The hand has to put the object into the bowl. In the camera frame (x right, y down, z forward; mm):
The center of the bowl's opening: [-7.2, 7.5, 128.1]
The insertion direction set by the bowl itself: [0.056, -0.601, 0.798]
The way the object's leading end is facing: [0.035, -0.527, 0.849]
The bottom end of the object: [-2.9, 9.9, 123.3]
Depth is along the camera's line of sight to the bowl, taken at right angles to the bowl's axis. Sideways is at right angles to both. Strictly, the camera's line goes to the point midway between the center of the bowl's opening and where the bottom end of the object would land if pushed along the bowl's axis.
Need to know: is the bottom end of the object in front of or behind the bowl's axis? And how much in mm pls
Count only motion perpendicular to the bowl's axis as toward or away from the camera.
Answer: in front, 1.6 mm
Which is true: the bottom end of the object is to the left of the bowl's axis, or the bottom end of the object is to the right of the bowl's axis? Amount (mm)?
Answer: right, 4.4 mm
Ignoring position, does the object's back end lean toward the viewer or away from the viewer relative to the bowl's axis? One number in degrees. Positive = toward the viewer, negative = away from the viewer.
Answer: 5
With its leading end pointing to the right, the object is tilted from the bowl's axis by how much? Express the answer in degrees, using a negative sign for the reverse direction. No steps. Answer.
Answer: -1
